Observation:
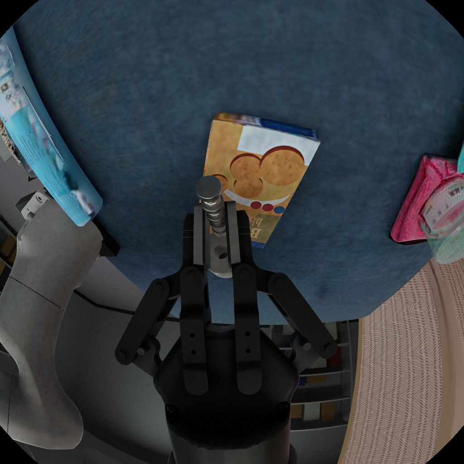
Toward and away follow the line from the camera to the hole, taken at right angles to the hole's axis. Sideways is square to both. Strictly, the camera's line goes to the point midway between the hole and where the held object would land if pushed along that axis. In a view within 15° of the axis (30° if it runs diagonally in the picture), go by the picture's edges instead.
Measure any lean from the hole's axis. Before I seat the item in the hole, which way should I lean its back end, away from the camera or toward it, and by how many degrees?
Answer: Away from the camera, by 4 degrees.
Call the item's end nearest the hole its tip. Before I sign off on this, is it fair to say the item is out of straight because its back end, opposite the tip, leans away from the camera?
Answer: No
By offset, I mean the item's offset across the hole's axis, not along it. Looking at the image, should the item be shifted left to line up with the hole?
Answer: Yes
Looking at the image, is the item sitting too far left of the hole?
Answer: No
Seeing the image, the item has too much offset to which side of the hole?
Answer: The right
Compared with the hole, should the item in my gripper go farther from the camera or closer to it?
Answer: It should go closer to the camera.
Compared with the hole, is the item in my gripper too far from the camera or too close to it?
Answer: It's too far from the camera.
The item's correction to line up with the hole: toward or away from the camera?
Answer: Toward
